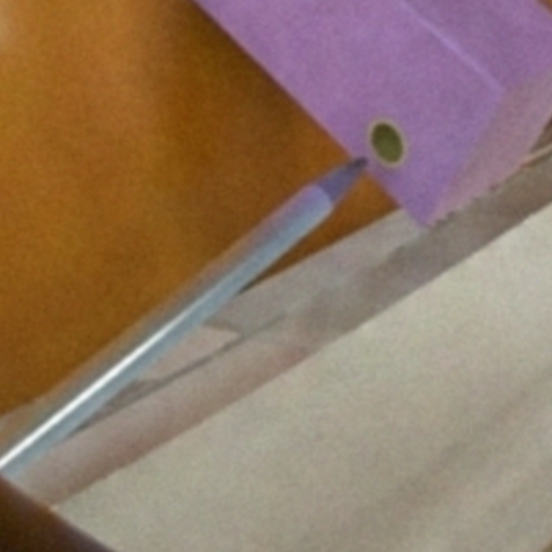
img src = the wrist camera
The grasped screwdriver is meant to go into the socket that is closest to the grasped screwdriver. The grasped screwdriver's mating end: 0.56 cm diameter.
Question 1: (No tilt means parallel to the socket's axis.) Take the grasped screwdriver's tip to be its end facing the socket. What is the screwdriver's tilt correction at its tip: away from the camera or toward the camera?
The tip needs 2° toward the camera.
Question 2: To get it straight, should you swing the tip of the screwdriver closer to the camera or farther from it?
closer
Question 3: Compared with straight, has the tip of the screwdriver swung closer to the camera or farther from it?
farther
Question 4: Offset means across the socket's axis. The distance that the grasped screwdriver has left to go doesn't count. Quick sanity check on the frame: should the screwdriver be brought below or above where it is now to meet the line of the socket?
Above
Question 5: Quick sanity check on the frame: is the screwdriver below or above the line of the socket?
Below
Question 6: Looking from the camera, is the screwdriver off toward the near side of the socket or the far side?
Far side
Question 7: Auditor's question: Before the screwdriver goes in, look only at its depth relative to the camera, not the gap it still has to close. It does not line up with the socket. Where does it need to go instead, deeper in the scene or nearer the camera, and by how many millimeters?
Nearer the camera, 3 mm
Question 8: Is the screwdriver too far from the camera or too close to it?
Too far from the camera, by 3 mm.
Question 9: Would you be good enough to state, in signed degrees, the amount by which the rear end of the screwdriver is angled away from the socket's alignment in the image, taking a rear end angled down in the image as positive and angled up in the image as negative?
+10°
